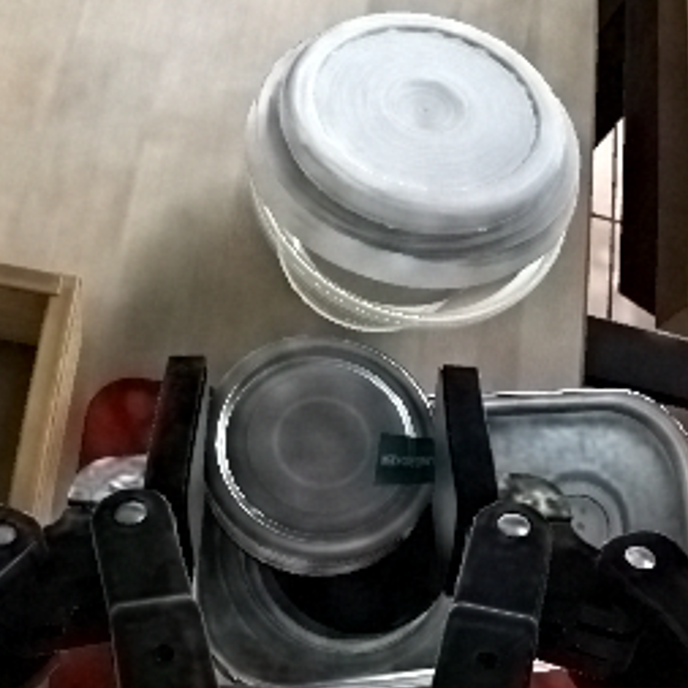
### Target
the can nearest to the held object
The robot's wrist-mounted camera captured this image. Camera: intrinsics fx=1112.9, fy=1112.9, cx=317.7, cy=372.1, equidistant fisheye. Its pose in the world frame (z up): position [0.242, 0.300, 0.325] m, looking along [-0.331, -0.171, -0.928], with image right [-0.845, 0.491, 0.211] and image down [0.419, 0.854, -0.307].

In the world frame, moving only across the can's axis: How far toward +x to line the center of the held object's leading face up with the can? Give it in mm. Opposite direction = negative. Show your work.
Move to the right ≈ 10.4 mm, along [-0.86, 0.50, 0.00]
Move toward the bottom of the picture ≈ 11.5 mm, along [0.50, 0.86, 0.00]
x: 10.4 × -0.86 + 11.5 × 0.5 = -3.2 mm
So: -3.2

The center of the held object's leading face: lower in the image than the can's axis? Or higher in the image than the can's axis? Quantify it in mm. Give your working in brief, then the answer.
Leading end at [316, 467], can at [363, 535]
Gap along the axis ≈ 5.6 mm
Pushed straight on, it lands at [309, 474]
Its miss has a component of 58.9 px toward the top of the picture
Scale that way ≈ 5.12 px/mm
Offset = 58.9 / 5.12 = 11.5 mm
So: higher, 11.5 mm

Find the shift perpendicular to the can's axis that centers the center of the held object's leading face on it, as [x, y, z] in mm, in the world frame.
[-3.2, 15.2, 0.0]

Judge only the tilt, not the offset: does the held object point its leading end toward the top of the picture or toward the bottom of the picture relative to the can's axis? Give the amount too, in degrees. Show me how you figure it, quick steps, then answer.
Leading end at [316, 467]
10 mm back along its center line: [320, 447]
If it were straight, that would be at [327, 454]
The difference has a component of 7.1 px toward the top of the picture
At about 5.44 px/mm, that's 7.1 / 5.44 = 1.3 mm
Its back end leans asin(1.3 / 10) = 7° that way, so its leading end points toward the bottom of the picture
So: down, 7°

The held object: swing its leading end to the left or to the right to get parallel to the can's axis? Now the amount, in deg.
left, 7°

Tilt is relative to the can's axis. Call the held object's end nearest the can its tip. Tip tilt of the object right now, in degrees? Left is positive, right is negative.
-7°

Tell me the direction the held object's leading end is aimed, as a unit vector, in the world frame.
[-0.04, 0.17, -0.98]

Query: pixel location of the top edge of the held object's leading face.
[314, 364]

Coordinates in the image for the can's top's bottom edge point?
[363, 635]

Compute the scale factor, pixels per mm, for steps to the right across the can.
5.1

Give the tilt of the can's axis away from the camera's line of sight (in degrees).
18°

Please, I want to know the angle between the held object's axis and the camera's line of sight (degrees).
21°
